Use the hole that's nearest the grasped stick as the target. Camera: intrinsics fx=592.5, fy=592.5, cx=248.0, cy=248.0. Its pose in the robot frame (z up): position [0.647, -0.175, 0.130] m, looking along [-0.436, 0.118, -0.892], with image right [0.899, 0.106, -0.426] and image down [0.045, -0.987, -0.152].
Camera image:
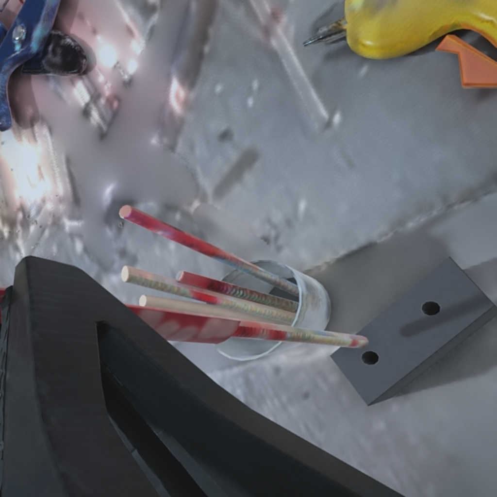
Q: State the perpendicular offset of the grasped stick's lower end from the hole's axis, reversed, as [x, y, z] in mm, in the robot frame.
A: [0.0, -5.8, 0.0]
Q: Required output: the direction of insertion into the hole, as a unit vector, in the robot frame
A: [0.00, 0.00, -1.00]
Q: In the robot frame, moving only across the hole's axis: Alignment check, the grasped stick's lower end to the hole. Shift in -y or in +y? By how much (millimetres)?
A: 6 mm -y
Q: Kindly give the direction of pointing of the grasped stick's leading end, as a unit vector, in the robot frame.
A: [0.12, -0.02, -0.99]
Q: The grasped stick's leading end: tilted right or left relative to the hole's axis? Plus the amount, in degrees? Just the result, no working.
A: 7° right
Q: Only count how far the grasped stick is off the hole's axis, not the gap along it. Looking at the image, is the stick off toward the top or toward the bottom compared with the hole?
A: It's off toward the top of the image.
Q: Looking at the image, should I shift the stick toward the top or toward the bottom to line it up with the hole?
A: Shift it toward the bottom of the image.
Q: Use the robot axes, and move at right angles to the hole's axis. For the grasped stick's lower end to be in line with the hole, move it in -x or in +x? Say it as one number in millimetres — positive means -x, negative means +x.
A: 0
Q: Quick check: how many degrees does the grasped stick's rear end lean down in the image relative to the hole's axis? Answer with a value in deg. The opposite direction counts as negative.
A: -2
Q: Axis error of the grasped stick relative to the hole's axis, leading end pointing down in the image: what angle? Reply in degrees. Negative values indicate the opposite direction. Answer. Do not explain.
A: 2
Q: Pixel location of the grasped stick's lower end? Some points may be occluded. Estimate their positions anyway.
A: [361, 342]
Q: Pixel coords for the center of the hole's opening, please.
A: [370, 357]
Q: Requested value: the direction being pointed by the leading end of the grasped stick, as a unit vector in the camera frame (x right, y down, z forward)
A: [0.53, 0.17, 0.83]
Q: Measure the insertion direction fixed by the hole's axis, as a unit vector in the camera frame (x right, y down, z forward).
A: [0.43, 0.15, 0.89]
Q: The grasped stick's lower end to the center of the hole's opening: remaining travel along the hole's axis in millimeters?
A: Unclear from nearly end-on: probably 10 to 34 mm. A look from the side would help.
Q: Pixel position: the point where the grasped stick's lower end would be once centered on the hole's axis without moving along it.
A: [360, 358]
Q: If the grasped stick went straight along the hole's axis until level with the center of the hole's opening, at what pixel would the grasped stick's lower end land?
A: [371, 342]
